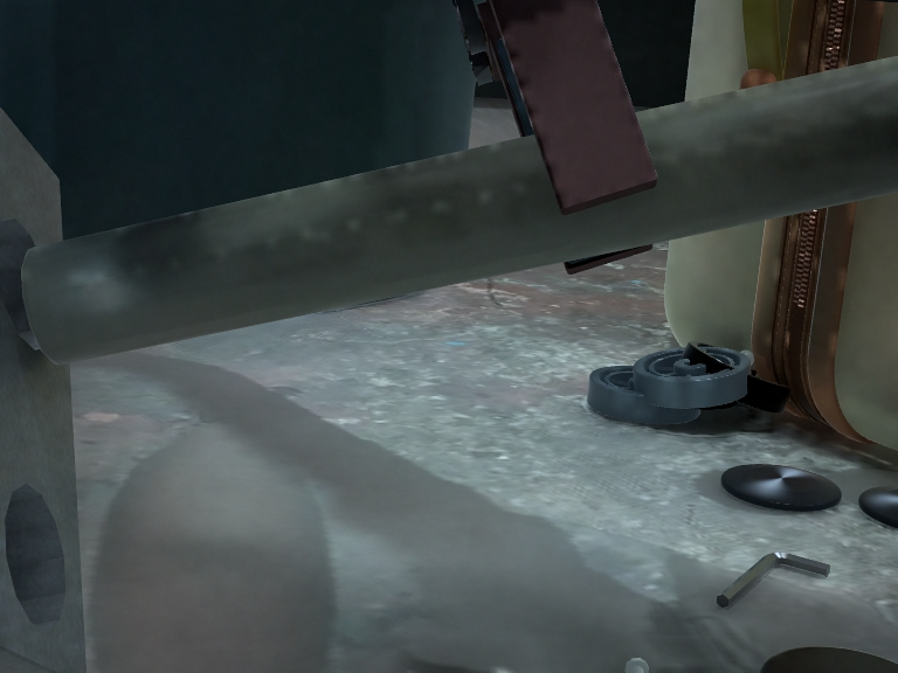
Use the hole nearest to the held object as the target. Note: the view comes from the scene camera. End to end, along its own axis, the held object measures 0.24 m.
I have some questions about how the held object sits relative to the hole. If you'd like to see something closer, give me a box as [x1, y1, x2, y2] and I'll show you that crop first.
[0, 100, 550, 650]
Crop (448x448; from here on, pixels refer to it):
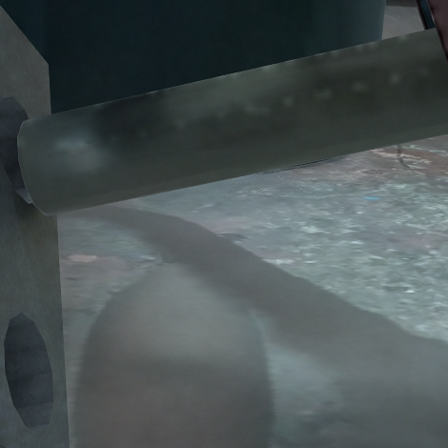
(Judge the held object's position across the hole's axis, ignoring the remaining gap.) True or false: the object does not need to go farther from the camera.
False
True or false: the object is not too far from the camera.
True
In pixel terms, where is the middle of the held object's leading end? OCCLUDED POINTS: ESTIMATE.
(34, 168)
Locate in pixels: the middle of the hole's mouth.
(20, 149)
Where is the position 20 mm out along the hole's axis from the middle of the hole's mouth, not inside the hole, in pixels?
(88, 134)
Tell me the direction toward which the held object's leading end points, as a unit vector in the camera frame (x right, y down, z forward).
[-0.98, 0.21, 0.08]
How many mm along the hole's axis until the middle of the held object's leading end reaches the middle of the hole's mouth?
3.5 mm
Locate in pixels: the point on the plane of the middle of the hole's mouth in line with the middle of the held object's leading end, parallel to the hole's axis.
(22, 171)
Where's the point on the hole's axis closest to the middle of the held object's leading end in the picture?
(32, 147)
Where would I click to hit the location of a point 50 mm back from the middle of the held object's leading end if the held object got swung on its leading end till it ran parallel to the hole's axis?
(207, 130)
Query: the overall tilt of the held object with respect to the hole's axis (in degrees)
0°
